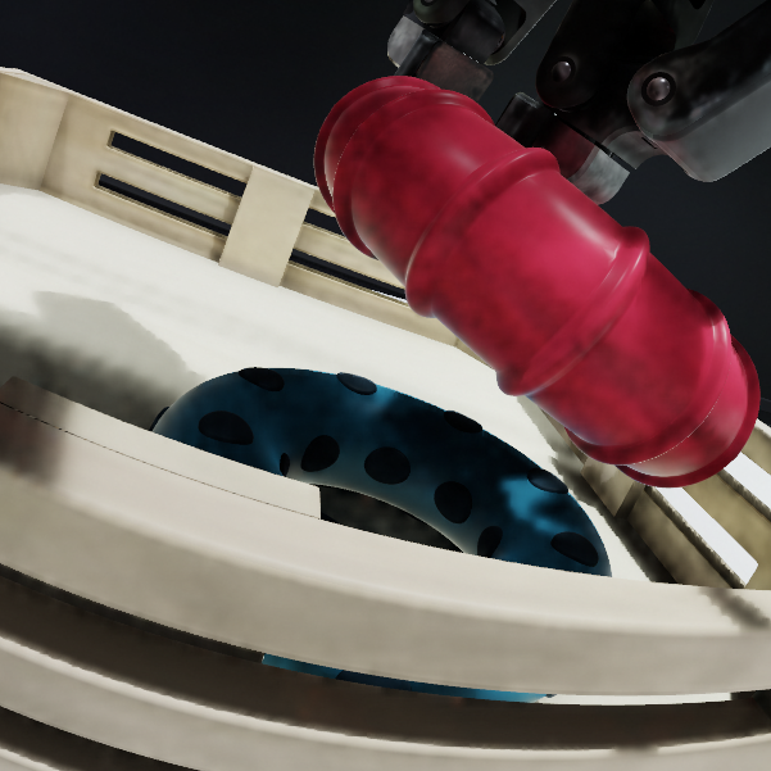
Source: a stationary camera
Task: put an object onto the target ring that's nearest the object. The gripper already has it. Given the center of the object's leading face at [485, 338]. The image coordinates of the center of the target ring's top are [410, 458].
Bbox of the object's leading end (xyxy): [317, 198, 644, 491]

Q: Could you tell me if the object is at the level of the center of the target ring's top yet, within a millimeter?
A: No
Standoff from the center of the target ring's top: 26.9 mm
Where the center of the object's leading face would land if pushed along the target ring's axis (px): [431, 459]

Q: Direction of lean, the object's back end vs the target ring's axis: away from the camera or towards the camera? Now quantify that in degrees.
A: Away, 5.2 degrees

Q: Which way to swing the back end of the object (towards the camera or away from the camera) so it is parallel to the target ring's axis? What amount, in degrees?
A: Towards, 5.2 degrees

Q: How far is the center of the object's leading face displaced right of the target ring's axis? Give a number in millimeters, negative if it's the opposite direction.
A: 3.8

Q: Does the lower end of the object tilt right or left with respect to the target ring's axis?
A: Left

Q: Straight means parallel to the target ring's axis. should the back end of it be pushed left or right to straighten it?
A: left

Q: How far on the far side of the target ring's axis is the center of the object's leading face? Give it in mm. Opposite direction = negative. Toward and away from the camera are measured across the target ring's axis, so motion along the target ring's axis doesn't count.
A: 3.6

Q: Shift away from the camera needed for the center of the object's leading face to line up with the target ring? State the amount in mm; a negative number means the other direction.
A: -3.6
